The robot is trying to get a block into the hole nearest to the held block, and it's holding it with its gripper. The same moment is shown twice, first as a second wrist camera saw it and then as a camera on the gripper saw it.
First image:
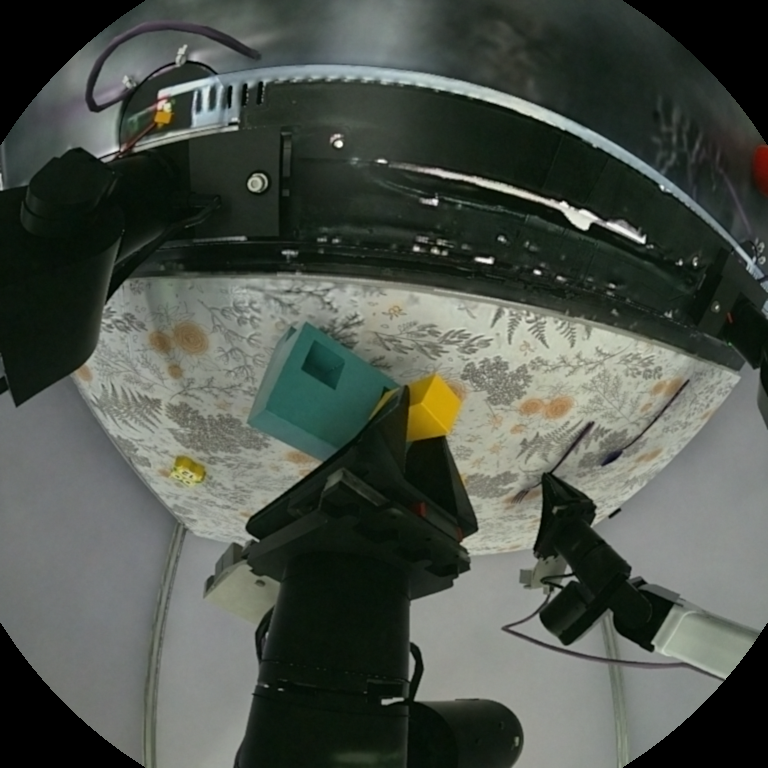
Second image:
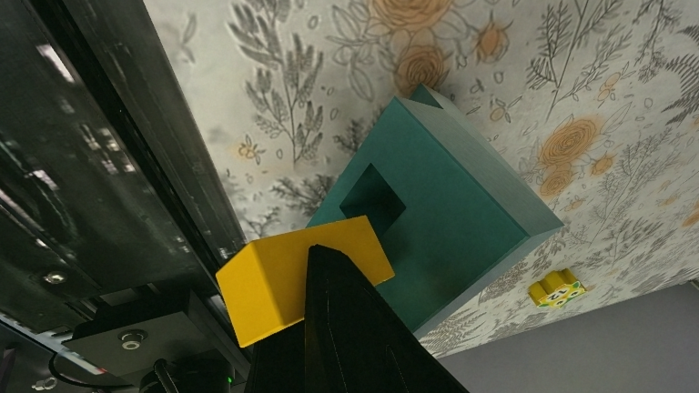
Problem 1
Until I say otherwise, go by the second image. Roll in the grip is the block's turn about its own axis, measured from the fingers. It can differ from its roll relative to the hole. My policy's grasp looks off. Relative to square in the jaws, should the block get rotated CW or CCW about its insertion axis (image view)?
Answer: CCW
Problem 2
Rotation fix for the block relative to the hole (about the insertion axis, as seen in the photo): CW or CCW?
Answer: CCW
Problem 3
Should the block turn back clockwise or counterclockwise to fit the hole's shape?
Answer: counterclockwise
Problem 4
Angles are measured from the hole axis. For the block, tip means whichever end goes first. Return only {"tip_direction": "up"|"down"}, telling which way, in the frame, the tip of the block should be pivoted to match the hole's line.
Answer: {"tip_direction": "down"}
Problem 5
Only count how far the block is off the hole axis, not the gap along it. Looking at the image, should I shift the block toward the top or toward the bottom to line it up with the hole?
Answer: Shift it toward the top of the image.
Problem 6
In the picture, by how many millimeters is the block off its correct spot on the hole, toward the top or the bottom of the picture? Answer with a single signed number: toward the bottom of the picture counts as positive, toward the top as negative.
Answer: +19.4 mm
